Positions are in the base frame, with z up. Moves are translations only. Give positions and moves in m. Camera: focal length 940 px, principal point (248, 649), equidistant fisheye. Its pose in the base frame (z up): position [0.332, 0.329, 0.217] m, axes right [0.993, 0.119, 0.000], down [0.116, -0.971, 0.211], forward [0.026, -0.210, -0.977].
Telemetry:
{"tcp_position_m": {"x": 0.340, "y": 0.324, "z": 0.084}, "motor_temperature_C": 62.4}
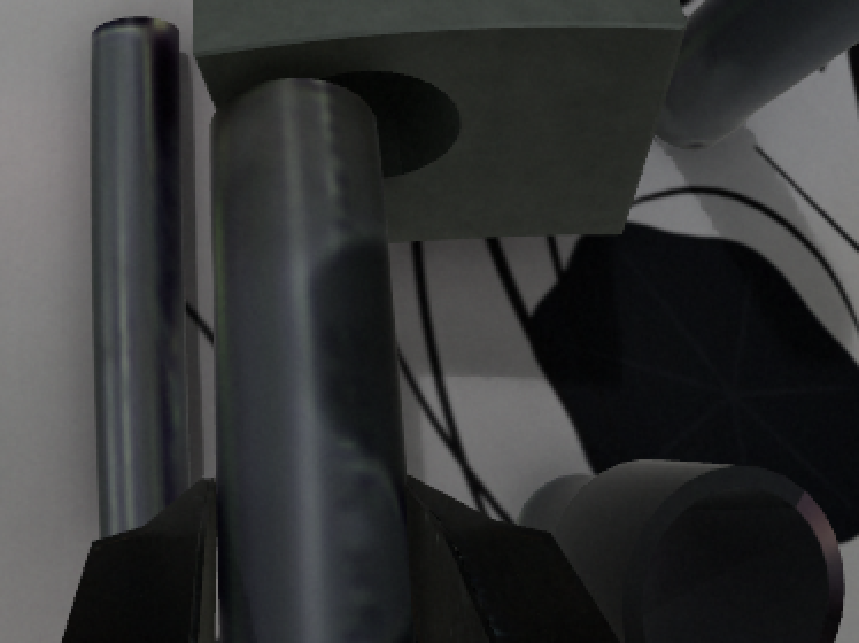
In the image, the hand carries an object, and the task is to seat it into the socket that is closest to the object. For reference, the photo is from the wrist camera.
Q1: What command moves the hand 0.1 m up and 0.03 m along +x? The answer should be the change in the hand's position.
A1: {"x": 0.030, "y": 0.000, "z": 0.100}
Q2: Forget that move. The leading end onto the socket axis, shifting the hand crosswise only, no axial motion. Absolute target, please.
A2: {"x": 0.352, "y": 0.325, "z": 0.081}
